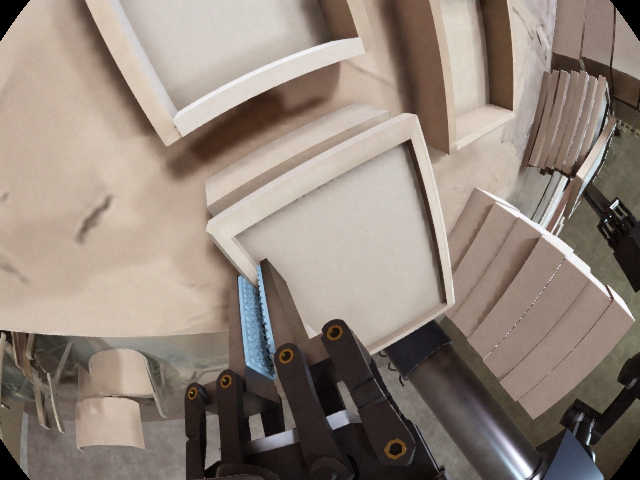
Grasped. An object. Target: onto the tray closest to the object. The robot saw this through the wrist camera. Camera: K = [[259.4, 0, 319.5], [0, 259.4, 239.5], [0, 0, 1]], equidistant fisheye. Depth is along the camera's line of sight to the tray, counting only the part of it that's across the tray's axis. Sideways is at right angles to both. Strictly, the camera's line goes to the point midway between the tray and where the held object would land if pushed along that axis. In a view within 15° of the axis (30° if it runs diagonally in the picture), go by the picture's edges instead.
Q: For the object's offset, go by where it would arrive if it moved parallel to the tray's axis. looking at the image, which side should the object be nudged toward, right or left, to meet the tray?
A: left
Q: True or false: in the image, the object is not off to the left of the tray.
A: True
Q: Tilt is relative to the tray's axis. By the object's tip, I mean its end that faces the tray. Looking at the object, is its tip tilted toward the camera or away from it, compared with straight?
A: away
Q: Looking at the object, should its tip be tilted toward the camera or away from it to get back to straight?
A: toward
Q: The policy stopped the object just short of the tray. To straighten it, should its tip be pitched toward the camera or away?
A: Its tip should be pitched toward the camera.
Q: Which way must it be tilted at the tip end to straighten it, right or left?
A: left
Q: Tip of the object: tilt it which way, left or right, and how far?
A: 5° to the left
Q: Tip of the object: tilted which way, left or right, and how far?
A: 5° to the right
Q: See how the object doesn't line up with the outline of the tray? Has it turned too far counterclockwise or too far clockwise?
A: counterclockwise
